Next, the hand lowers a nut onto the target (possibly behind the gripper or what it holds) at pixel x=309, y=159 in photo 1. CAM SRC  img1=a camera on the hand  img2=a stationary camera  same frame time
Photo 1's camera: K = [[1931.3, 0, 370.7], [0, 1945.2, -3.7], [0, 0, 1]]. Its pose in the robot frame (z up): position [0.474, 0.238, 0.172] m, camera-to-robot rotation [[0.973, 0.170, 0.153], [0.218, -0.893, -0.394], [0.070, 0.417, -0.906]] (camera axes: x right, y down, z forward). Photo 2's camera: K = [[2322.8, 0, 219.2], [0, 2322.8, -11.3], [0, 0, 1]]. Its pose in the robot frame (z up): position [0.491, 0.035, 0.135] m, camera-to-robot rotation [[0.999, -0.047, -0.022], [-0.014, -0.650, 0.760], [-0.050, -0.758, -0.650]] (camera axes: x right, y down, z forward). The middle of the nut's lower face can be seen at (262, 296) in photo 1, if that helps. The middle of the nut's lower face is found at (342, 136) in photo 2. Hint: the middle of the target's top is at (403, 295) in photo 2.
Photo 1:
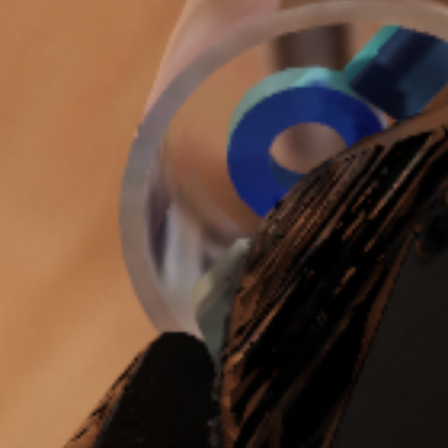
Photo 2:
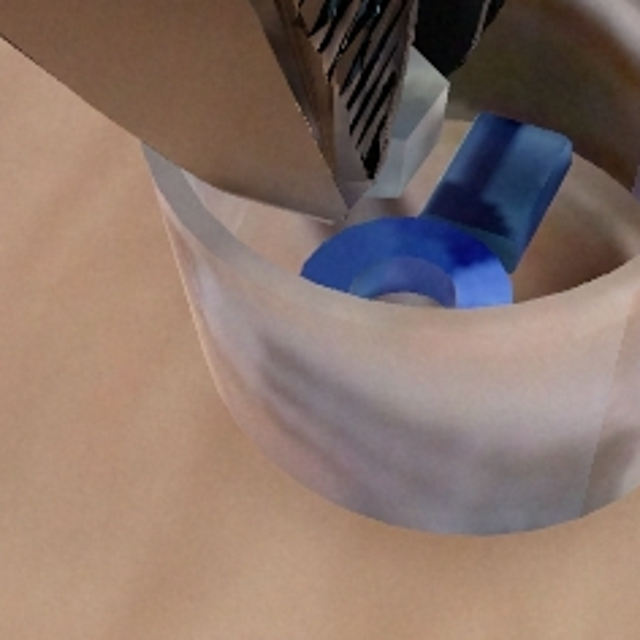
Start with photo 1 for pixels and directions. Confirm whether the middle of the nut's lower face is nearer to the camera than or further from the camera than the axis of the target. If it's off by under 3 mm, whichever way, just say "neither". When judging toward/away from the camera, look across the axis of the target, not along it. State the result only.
neither
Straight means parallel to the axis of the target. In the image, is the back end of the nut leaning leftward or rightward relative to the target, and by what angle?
Rightward, 7°
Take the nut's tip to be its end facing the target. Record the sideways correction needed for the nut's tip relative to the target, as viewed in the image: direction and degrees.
Right, 7°
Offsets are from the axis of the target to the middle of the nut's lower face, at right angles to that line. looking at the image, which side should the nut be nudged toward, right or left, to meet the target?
right
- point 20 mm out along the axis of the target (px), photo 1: (318, 272)
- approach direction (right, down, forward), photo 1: [-0.07, -0.42, 0.91]
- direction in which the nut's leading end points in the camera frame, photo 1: [-0.19, -0.40, 0.90]
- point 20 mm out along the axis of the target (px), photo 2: (403, 95)
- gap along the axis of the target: 1.98 cm
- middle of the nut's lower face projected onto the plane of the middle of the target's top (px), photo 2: (346, 334)
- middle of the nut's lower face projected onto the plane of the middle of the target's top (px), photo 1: (258, 183)
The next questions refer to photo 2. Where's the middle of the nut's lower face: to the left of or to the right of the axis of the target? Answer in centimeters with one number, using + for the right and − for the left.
-0.41
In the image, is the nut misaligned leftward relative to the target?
Yes
